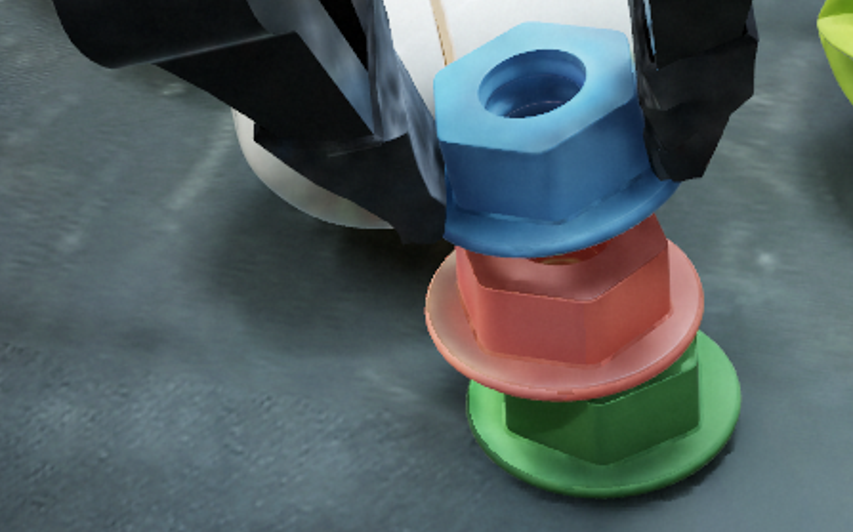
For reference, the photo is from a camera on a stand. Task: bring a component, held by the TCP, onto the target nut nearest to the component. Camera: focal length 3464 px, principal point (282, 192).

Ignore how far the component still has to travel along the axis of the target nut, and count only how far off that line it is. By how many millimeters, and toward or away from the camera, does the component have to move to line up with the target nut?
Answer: 1.6 mm toward the camera.
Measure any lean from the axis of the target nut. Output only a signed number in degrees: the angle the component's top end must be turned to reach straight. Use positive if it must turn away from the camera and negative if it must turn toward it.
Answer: -2
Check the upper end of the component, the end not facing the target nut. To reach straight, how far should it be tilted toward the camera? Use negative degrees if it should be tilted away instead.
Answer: 2°
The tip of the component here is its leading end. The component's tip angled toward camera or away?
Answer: toward
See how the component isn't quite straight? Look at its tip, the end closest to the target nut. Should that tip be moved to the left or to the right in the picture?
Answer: Left
